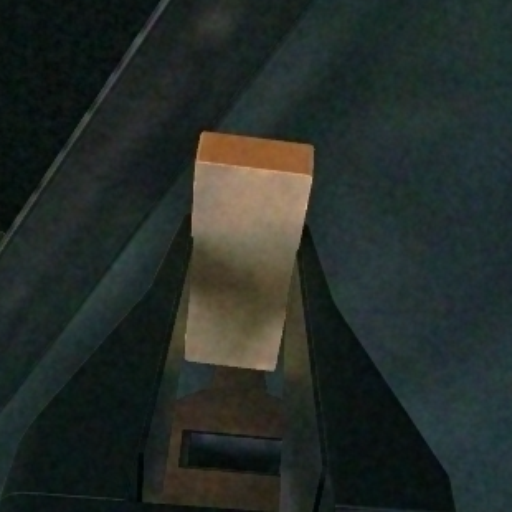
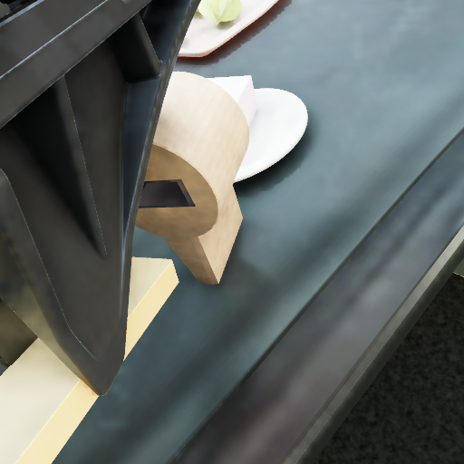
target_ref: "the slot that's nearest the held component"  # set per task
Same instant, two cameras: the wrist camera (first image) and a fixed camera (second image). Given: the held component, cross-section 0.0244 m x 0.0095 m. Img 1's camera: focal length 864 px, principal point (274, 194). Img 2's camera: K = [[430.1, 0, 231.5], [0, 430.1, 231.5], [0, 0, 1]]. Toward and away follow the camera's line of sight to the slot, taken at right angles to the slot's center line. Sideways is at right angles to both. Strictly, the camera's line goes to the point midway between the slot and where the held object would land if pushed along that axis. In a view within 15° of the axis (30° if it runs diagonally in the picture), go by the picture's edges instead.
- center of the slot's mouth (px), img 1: (237, 453)
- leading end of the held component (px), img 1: (231, 351)
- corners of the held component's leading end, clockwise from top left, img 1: (189, 331), (277, 342), (274, 371), (184, 360)
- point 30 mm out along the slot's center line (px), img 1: (249, 371)
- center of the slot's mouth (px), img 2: (153, 194)
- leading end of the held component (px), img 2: (147, 268)
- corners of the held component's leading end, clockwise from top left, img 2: (115, 255), (173, 259), (180, 280), (123, 276)
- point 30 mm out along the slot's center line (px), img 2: (119, 255)
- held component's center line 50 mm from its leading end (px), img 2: (55, 379)
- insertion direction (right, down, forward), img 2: [0.28, -0.75, 0.60]
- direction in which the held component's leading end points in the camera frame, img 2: [0.34, -0.53, 0.77]
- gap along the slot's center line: 27.6 mm
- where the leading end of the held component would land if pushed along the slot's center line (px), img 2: (175, 212)
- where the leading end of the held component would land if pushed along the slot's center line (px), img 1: (221, 424)
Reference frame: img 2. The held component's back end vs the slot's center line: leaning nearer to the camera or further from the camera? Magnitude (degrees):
nearer, 13°
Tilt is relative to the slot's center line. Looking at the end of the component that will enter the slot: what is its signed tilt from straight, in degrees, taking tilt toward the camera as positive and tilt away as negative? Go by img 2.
-13°
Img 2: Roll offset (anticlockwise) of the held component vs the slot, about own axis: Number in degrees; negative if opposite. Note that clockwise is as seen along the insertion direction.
-2
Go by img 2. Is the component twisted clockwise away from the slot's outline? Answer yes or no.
Yes
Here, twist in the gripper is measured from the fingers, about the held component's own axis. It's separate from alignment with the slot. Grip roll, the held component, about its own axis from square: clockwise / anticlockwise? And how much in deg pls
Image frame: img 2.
clockwise, 2°
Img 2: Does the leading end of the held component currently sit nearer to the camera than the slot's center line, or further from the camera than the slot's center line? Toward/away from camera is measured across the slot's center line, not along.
further
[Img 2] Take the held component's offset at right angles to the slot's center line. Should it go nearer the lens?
Yes
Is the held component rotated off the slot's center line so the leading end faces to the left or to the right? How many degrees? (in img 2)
right, 10°
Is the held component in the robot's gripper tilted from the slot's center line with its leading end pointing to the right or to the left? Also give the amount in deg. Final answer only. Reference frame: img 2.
right, 10°
